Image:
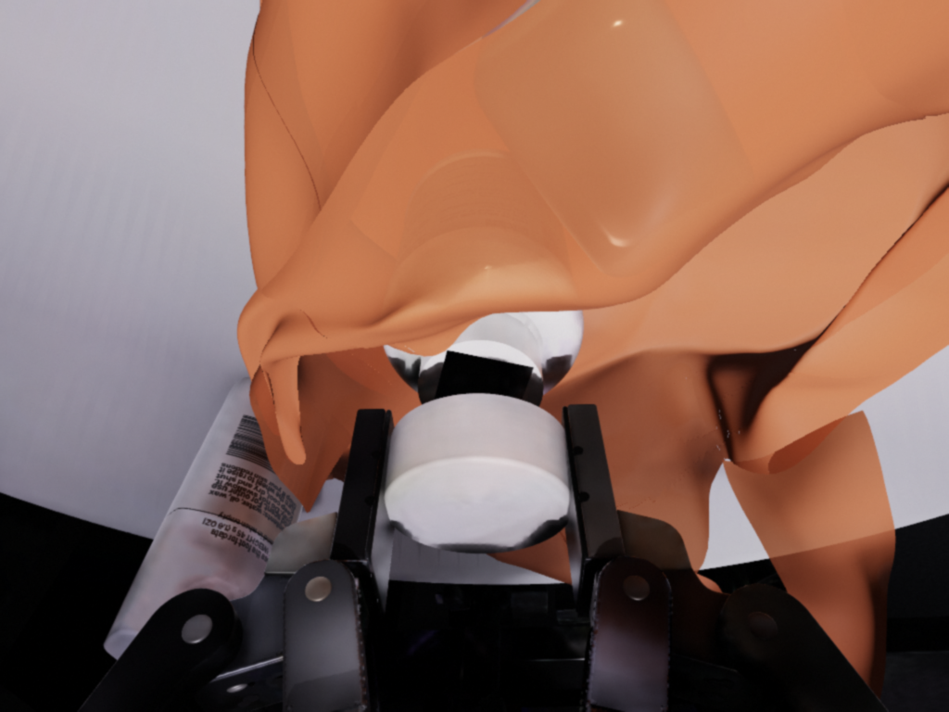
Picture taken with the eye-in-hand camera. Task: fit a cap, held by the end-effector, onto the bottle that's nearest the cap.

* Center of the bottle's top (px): [480, 390]
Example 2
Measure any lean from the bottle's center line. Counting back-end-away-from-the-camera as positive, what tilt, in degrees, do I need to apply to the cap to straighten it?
-10 degrees
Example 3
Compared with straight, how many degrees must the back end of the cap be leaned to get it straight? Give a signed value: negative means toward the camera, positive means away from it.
-10°
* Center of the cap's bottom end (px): [479, 449]
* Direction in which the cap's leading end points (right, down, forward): [0.02, -0.74, 0.67]
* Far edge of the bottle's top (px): [479, 436]
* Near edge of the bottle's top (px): [481, 339]
